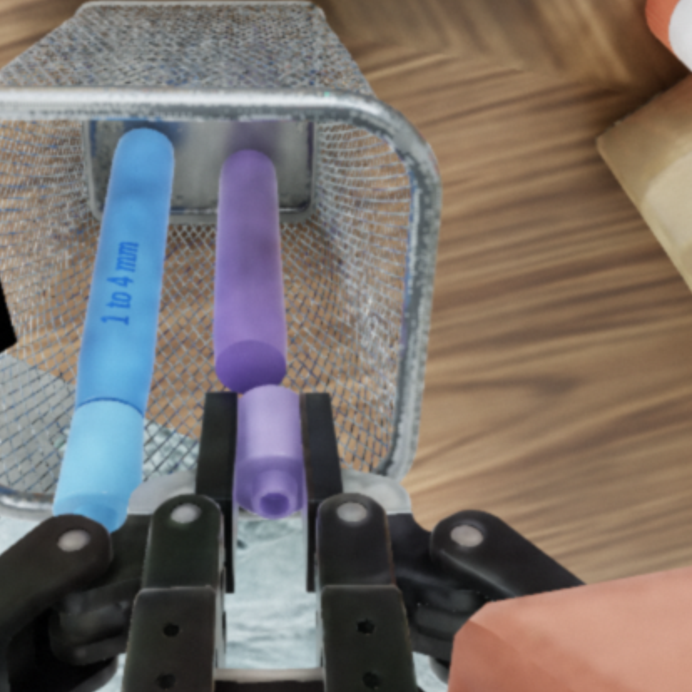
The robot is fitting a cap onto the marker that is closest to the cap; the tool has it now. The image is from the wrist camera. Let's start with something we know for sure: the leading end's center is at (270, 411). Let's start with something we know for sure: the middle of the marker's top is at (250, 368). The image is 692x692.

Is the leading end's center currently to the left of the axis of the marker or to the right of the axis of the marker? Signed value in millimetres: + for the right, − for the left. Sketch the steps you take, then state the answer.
Leading end at (270, 411), marker at (250, 368)
Gap along the axis ≈ 6.0 mm
Pushed straight on, it lands at (270, 392)
Its miss has a component of 19.9 px to the right
Scale that way ≈ 4.57 px/mm
Offset = 19.9 / 4.57 = 4.4 mm
=> 4.4

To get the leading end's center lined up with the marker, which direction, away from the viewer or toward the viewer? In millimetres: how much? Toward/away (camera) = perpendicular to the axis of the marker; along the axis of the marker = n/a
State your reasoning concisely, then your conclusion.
Leading end at (270, 411), marker at (250, 368)
Gap along the axis ≈ 6.0 mm
Pushed straight on, it lands at (270, 392)
Its miss has a component of 24.3 px away from the viewer
Scale that way ≈ 3.55 px/mm
Offset = 24.3 / 3.55 = 6.8 mm
=> 6.8 mm toward

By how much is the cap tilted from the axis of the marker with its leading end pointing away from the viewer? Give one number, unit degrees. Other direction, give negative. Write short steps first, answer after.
If it were straight, the cap would be seen about 42° from end-on
It's seen about 43° from end-on
Its tail end leans 43 - 42 = 1° away from the viewer, so its leading end points toward the viewer
=> -1
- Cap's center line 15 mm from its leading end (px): (272, 462)
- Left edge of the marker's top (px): (214, 368)
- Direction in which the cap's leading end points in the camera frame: [-0.02, -0.51, 0.86]
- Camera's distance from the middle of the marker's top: 21.1 cm
